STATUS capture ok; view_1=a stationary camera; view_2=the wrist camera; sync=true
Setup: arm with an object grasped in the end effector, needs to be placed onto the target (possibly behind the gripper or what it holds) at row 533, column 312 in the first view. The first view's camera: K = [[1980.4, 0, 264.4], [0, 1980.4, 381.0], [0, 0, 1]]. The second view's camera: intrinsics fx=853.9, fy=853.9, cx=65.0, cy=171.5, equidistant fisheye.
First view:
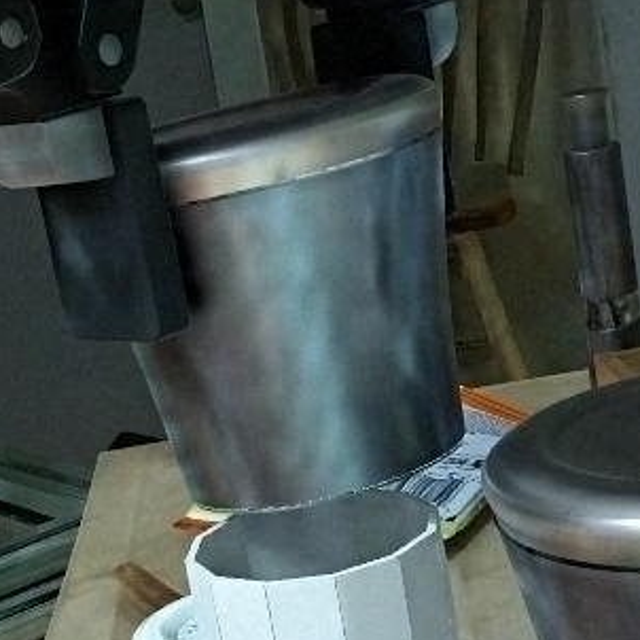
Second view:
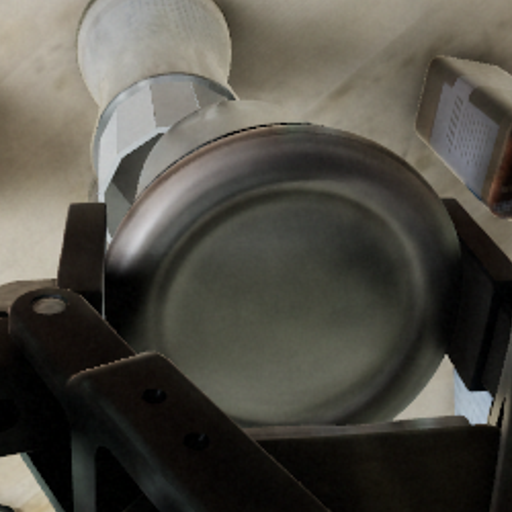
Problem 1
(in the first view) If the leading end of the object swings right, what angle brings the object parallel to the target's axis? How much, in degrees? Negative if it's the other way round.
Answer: -3
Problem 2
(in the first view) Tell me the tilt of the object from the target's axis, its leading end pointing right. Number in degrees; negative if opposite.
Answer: +3
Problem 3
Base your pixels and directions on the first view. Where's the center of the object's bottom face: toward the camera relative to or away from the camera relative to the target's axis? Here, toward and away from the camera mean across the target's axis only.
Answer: away
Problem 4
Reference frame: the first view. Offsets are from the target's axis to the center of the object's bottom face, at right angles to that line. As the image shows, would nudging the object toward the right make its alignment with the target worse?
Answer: Yes
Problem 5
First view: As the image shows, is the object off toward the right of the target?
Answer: Yes
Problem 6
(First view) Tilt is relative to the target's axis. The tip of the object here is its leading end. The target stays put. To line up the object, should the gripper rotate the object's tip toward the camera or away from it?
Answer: Rotate the tip 3° away from the camera.
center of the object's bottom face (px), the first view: (327, 464)
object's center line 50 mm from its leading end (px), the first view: (258, 180)
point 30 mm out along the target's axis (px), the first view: (280, 362)
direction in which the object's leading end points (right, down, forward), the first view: [0.23, 0.95, 0.20]
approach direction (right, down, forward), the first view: [0.18, 0.95, 0.26]
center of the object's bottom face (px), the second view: (240, 200)
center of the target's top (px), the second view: (185, 206)
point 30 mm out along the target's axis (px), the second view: (197, 265)
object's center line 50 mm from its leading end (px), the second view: (279, 291)
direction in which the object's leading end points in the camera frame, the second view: [0.05, -0.30, 0.95]
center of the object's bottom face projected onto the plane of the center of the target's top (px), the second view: (235, 187)
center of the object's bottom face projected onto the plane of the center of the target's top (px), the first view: (334, 505)
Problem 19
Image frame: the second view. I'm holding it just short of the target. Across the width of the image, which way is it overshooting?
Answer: To the right.
